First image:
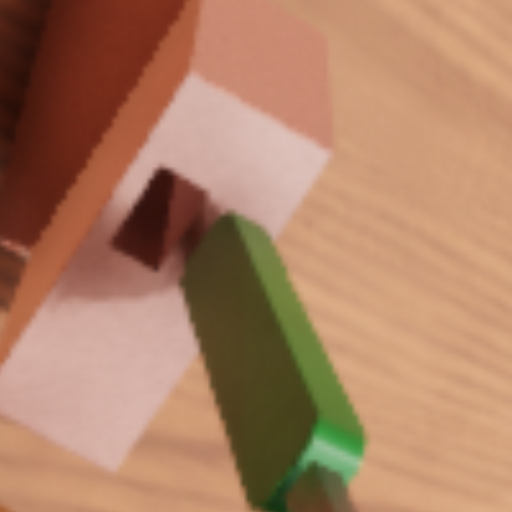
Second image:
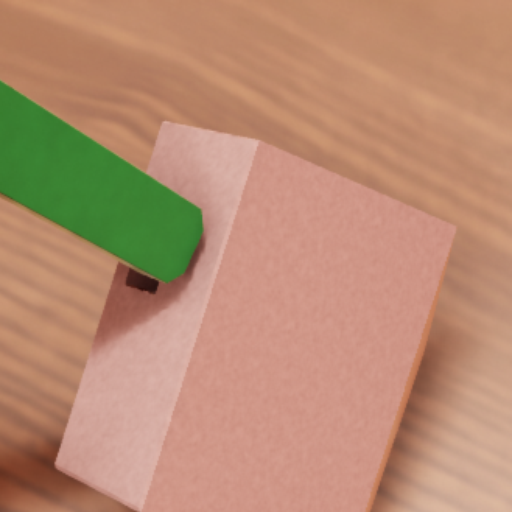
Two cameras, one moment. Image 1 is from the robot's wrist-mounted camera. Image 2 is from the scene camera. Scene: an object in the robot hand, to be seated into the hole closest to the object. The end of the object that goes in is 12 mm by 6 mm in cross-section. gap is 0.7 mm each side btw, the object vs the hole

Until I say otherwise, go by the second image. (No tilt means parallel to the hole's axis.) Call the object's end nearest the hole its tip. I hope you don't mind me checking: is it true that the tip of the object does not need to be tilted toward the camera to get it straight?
No

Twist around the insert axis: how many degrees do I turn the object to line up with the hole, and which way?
2.8°, counterclockwise

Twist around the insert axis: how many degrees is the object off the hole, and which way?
2.8°, clockwise

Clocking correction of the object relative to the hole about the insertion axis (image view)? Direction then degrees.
CCW 2.8 deg

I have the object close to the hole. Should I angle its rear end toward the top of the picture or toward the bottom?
Bottom

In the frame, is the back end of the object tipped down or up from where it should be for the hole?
up

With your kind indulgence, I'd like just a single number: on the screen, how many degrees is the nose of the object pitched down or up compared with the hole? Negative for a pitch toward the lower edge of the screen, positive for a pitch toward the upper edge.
-7.7°

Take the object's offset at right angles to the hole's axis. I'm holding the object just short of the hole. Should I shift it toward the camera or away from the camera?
I should shift it away from the camera.
